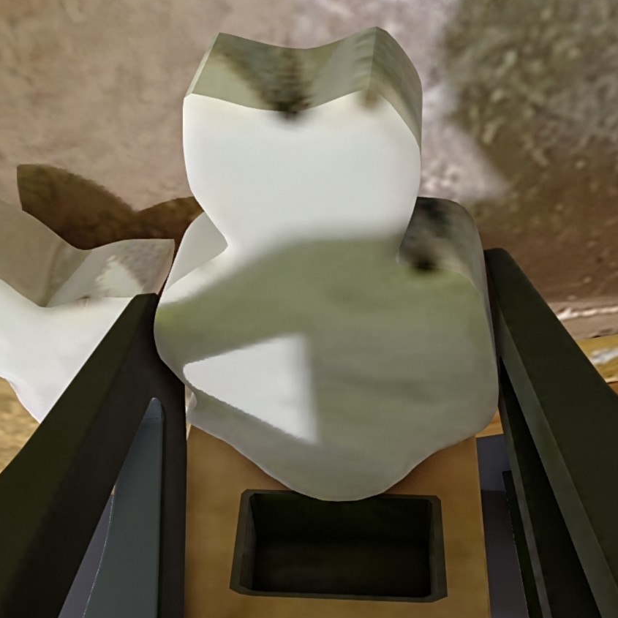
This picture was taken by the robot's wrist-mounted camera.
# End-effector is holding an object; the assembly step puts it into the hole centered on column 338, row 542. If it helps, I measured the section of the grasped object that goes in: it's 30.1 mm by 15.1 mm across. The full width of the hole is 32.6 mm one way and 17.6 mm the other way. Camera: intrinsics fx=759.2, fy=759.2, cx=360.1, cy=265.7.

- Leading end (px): (333, 466)
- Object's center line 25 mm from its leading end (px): (327, 382)
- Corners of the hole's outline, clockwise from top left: (249, 493), (434, 499), (438, 598), (232, 590)
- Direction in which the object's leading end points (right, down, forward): [0.01, 0.71, 0.70]
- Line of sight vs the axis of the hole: 29 degrees
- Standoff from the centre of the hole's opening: 1 mm
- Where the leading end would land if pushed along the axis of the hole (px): (333, 469)

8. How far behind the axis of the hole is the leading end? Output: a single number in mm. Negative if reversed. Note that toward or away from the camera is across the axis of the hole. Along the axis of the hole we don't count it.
14

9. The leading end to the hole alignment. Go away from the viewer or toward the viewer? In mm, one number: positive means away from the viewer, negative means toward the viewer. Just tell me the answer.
-14

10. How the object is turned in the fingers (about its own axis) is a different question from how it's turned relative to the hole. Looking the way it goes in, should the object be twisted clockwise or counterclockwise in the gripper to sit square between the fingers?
It should be twisted counterclockwise in the gripper.

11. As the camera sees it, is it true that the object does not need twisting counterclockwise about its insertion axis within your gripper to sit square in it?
No

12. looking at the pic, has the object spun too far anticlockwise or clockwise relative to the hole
clockwise

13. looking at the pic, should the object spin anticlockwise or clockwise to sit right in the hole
anticlockwise

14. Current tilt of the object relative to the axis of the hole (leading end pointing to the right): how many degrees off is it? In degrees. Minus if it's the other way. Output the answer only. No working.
0

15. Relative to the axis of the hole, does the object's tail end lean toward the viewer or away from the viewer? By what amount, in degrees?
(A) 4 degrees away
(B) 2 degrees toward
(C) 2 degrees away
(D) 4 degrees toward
D
